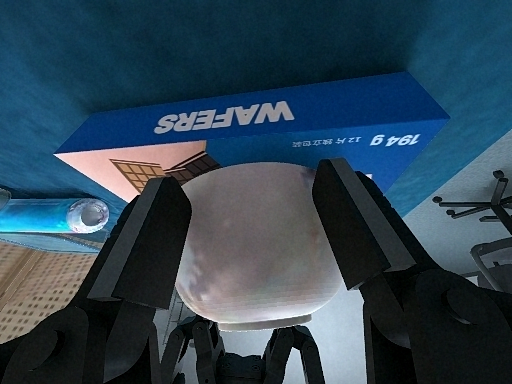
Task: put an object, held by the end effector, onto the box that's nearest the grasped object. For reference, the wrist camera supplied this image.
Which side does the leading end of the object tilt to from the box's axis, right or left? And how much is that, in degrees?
left, 8°
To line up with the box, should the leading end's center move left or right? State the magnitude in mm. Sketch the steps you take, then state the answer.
Leading end at [255, 218], box at [237, 190]
Gap along the axis ≈ 18.7 mm
Pushed straight on, it lands at [256, 196]
Its miss has a component of 19.8 px right
Scale that way ≈ 1.3 px/mm
Offset = 19.8 / 1.3 = 15.2 mm
So: left, 15.2 mm
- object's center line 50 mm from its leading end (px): [262, 299]
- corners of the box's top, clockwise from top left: [50, 153], [455, 115], [367, 216], [153, 219]
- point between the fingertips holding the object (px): [249, 190]
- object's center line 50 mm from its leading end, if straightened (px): [249, 299]
